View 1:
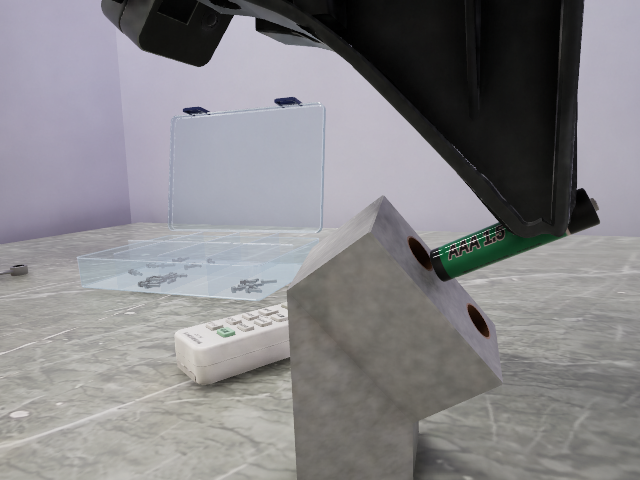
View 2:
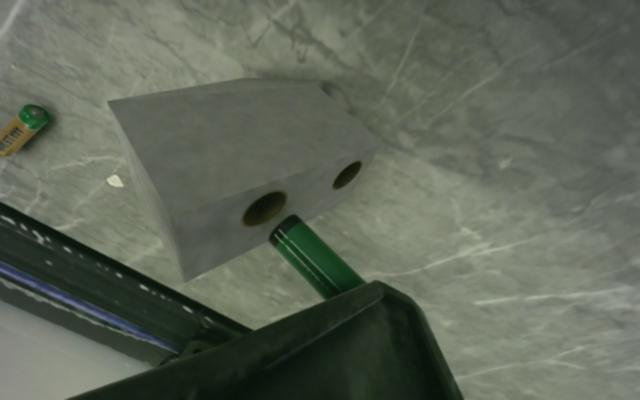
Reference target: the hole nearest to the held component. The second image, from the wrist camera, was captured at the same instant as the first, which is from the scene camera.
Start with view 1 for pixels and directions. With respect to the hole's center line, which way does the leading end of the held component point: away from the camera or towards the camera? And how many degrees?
Towards, 2°

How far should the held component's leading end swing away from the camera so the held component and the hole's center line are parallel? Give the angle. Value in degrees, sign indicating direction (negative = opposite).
2
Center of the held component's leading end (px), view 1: (436, 266)
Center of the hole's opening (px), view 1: (420, 253)
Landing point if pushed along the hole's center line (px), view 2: (274, 217)
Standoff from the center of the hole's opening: 0.0032 m
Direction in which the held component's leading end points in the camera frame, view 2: [-0.72, -0.66, 0.22]
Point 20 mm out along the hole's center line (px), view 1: (476, 217)
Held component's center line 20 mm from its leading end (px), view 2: (337, 282)
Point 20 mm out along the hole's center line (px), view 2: (316, 277)

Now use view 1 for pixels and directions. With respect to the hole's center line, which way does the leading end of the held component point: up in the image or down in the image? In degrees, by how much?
Up, 10°

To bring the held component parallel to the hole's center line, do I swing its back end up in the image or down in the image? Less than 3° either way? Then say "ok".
Up
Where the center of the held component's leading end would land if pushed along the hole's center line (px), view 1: (427, 271)

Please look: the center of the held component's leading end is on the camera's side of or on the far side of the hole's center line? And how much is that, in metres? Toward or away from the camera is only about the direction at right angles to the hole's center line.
Camera's side, 0.0042 m

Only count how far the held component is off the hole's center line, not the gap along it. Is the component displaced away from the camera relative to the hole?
No
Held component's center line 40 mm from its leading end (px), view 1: (578, 210)
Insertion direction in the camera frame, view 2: [-0.61, -0.71, 0.35]
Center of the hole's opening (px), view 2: (265, 209)
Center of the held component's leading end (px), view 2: (281, 226)
